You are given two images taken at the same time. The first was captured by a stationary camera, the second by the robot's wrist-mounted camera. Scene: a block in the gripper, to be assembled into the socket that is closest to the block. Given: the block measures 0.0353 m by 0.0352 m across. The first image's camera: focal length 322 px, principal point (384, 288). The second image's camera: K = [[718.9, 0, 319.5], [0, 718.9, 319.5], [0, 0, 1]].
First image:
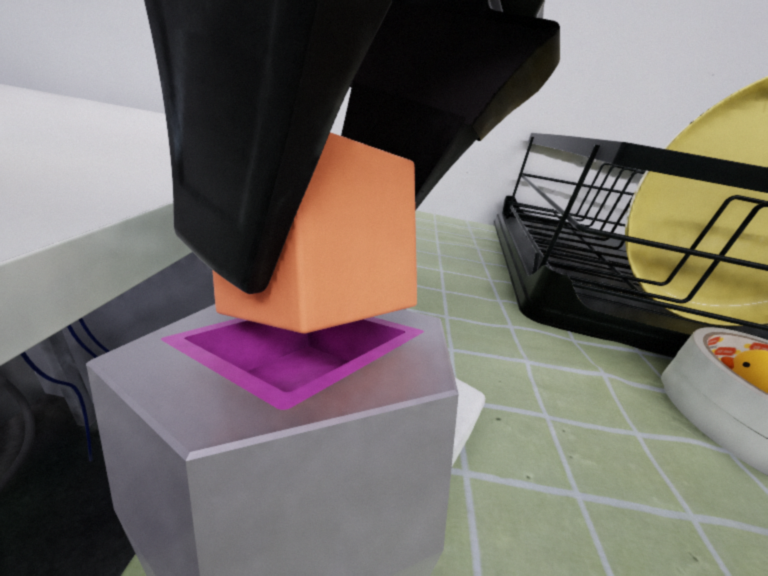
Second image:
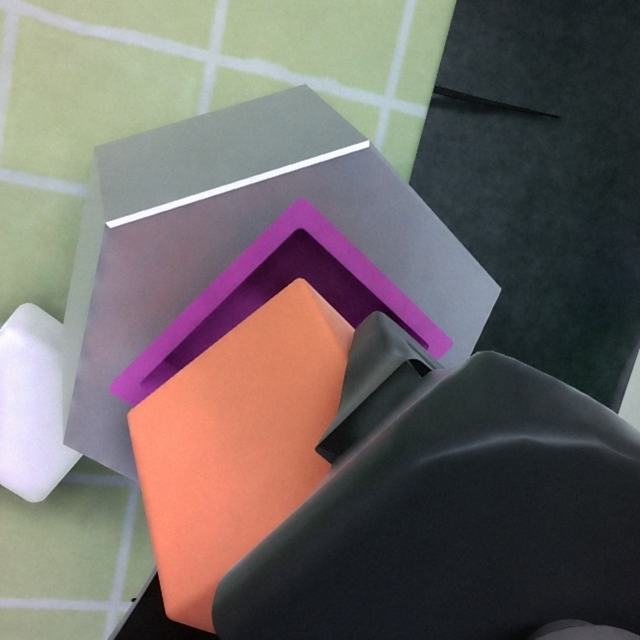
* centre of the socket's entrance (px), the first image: (301, 334)
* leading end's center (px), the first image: (319, 310)
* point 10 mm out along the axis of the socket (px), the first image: (300, 294)
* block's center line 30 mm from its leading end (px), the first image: (313, 185)
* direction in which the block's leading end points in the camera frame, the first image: [0.02, 0.99, 0.11]
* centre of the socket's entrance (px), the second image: (292, 365)
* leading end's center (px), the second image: (276, 395)
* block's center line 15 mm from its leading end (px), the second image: (303, 462)
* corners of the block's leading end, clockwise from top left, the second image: (123, 412), (299, 272), (407, 380), (258, 491)
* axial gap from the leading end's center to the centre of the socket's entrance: 5.5 mm
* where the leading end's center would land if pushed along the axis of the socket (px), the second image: (268, 376)
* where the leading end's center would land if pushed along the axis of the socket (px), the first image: (319, 331)

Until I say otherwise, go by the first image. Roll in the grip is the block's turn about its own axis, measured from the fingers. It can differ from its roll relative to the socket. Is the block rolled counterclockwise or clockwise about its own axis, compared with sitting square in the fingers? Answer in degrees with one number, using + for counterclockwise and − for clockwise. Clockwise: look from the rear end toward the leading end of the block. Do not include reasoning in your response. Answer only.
-10

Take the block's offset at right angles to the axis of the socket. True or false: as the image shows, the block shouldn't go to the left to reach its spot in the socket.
False

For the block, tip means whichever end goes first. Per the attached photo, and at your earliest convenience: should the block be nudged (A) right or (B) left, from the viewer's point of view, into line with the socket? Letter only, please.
B

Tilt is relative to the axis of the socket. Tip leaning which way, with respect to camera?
Toward the camera.

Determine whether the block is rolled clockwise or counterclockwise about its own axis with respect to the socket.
clockwise

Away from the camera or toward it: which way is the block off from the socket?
away

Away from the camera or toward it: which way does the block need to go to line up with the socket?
toward

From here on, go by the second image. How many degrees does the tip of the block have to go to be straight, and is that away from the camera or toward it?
8°, away from the camera
